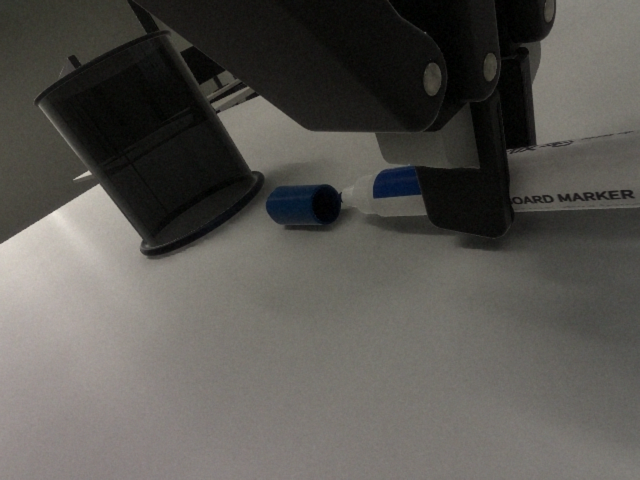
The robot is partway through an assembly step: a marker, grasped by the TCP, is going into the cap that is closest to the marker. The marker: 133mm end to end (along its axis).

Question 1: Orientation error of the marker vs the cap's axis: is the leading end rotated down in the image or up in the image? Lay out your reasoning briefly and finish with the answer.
Leading end at [338, 197]
50 mm back along its center line: [448, 186]
If it were straight, that would be at [451, 193]
The difference has a component of 6.3 px up in the image
At about 3.51 px/mm, that's 6.3 / 3.51 = 1.8 mm
Its tail end leans asin(1.8 / 50) = 2° that way, so its leading end points down in the image
So: Down
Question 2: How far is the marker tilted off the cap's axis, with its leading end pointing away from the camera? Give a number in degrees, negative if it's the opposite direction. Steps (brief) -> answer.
If it were straight, the marker would be seen about 41° from end-on
It's seen about 39° from end-on
Its tail end leans 41 - 39 = 2° closer to the camera, so its leading end points farther from the camera
So: +2
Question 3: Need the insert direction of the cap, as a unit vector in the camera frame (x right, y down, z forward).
[-0.62, -0.05, 0.79]
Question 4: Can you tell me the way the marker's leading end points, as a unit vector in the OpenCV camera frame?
[-0.60, -0.02, 0.80]
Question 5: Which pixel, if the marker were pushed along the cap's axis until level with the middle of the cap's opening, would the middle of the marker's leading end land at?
[323, 198]
